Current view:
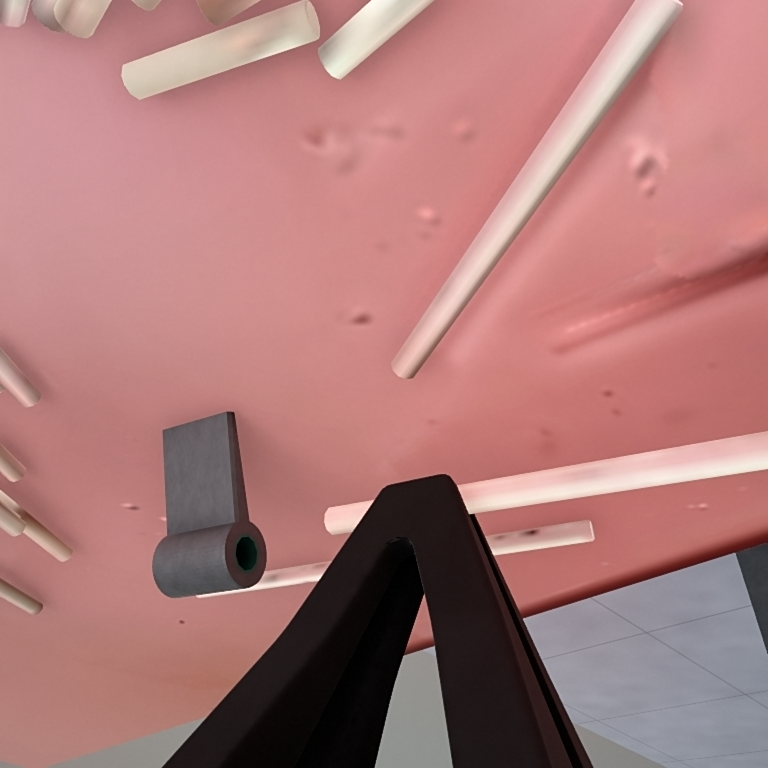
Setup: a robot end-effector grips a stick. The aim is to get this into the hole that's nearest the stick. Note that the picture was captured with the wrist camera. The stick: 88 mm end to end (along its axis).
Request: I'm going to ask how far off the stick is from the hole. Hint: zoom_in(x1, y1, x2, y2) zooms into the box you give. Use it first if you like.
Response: zoom_in(180, 390, 420, 630)
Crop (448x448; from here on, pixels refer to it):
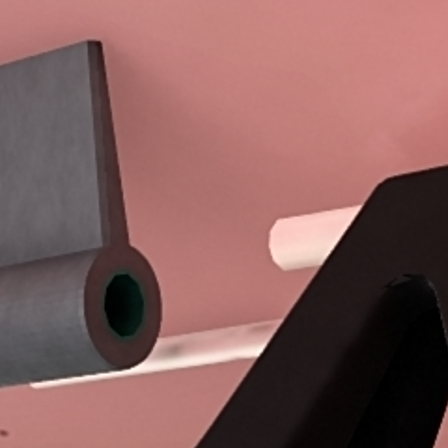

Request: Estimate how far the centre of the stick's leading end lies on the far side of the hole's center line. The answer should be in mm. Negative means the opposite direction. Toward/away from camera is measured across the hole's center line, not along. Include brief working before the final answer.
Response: Leading end at (281, 245), hole at (124, 305)
Gap along the axis ≈ 24.3 mm
Pushed straight in, it lands at (108, 276)
Its miss has a component of 12.6 px toward the camera
Scale that way ≈ 5.4 px/mm
Offset = 12.6 / 5.4 = 2.3 mm
=> -2.3

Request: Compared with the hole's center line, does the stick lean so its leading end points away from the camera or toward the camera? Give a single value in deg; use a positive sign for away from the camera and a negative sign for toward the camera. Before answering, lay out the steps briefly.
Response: If it were straight, the stick would be seen about 59° from end-on
It's seen about 57° from end-on
Its tail end leans 59 - 57 = 2° toward the camera, so its leading end points away from the camera
=> 2

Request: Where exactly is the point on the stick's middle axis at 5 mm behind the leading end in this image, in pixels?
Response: (320, 238)

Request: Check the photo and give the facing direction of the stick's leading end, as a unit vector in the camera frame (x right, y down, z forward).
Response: [-0.87, 0.23, 0.43]

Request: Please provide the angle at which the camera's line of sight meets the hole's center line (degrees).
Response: 51°

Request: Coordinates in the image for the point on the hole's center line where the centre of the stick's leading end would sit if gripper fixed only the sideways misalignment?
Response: (297, 275)
